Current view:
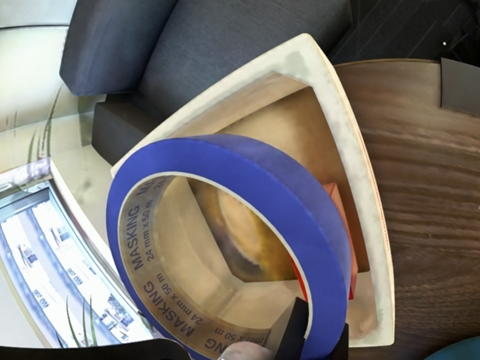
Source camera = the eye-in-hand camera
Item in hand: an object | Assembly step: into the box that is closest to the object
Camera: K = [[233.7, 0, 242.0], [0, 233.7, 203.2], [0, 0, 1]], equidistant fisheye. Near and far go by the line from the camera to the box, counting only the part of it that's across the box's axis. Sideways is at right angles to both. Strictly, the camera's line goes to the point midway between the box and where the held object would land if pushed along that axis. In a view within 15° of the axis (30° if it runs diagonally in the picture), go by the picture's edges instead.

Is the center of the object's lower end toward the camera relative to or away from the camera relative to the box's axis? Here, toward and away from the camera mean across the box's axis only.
toward
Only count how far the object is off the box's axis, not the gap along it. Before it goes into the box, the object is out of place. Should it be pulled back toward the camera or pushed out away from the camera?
Pushed out
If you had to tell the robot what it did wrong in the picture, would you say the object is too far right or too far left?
I'd say it's too far right.
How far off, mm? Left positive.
-1.6 mm
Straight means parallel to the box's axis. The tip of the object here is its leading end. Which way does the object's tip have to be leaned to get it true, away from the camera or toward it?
Toward
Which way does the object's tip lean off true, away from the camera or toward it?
Away
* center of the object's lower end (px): (226, 258)
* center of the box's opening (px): (227, 252)
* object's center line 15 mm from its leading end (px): (205, 278)
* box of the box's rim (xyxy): [116, 56, 381, 338]
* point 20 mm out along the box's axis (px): (200, 278)
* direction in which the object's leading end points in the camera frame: [0.44, -0.30, 0.85]
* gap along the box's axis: 9.1 mm
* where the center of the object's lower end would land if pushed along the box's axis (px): (237, 247)
